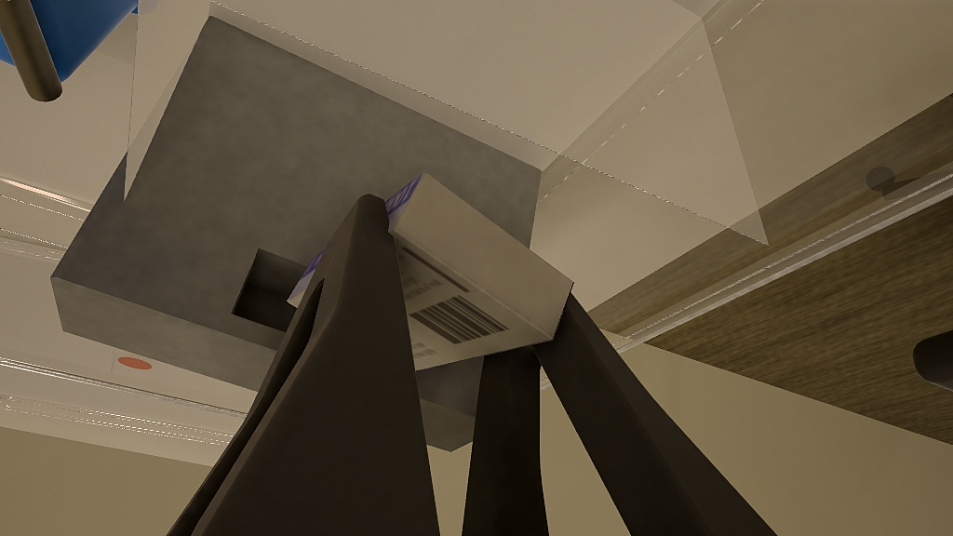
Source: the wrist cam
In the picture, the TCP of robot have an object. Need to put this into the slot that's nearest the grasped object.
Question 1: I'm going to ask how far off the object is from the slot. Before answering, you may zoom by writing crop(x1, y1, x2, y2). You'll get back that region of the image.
crop(110, 46, 600, 536)
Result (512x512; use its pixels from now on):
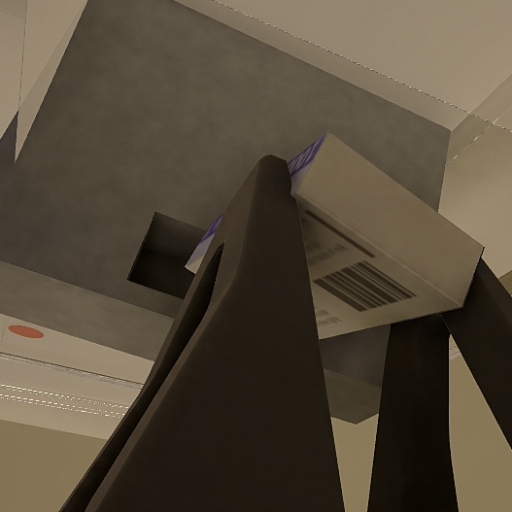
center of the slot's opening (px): [225, 274]
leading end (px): [260, 283]
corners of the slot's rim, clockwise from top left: [155, 211], [311, 270], [294, 337], [126, 279]
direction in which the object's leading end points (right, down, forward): [-0.52, 0.23, 0.82]
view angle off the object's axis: 23 degrees
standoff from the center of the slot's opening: 3.5 mm
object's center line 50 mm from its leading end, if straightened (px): [355, 163]
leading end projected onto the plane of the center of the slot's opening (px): [256, 289]
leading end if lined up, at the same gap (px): [229, 268]
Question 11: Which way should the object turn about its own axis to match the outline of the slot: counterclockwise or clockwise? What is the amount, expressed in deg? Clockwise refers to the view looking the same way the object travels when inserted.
counterclockwise, 9 degrees
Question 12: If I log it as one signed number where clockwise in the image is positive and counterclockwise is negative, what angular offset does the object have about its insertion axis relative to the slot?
9°
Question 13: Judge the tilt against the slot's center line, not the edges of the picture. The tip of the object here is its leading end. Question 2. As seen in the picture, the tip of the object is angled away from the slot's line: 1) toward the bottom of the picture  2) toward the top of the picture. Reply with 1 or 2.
2
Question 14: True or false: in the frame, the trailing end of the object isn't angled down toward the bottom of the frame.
False
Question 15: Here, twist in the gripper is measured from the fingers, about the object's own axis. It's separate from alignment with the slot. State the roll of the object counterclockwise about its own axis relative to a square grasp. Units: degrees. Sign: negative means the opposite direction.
-15
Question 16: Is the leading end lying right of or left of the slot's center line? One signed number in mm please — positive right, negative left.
+6.8
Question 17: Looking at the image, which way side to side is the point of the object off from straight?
Left
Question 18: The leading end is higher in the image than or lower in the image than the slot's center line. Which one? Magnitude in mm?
lower, 2.2 mm
